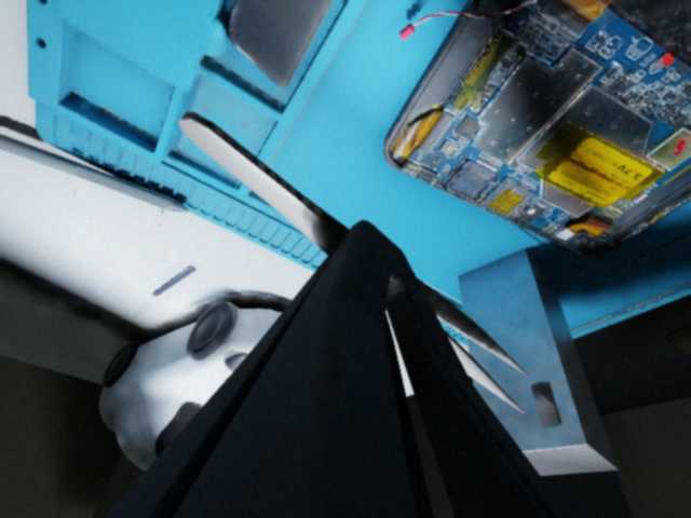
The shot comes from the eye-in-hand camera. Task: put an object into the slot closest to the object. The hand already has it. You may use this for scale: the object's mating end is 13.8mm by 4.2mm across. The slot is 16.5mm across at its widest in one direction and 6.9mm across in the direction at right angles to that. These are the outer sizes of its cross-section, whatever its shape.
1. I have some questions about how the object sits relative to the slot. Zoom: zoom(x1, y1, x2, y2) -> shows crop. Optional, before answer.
zoom(430, 330, 570, 470)
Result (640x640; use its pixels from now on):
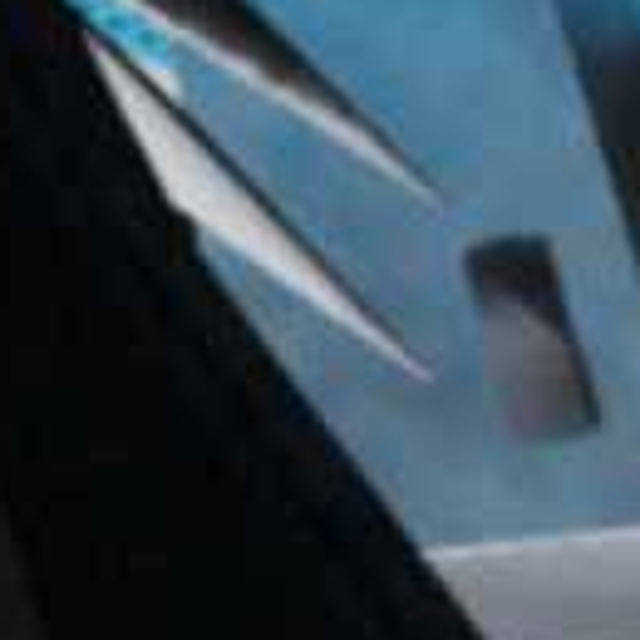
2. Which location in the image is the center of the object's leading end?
x=445, y=293
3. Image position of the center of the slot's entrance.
x=528, y=335
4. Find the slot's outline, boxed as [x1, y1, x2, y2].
[465, 234, 596, 443]
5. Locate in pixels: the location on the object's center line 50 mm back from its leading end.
x=105, y=22
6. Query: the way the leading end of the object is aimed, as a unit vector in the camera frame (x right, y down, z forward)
[0.68, 0.53, 0.52]
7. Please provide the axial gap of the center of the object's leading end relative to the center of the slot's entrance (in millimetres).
12.1 mm
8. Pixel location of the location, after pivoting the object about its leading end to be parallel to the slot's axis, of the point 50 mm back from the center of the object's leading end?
x=104, y=16
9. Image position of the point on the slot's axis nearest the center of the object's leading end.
x=465, y=282
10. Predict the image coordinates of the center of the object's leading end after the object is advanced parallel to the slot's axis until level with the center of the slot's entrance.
x=508, y=345
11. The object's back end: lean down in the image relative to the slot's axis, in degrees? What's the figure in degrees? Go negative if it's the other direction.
0.5
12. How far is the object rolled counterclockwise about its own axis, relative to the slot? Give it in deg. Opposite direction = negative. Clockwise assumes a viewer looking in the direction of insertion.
-17.3
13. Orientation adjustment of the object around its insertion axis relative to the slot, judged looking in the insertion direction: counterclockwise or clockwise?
counterclockwise
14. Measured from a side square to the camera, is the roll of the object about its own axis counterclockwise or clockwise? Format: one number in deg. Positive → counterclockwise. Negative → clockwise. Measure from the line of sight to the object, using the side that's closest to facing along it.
34.0
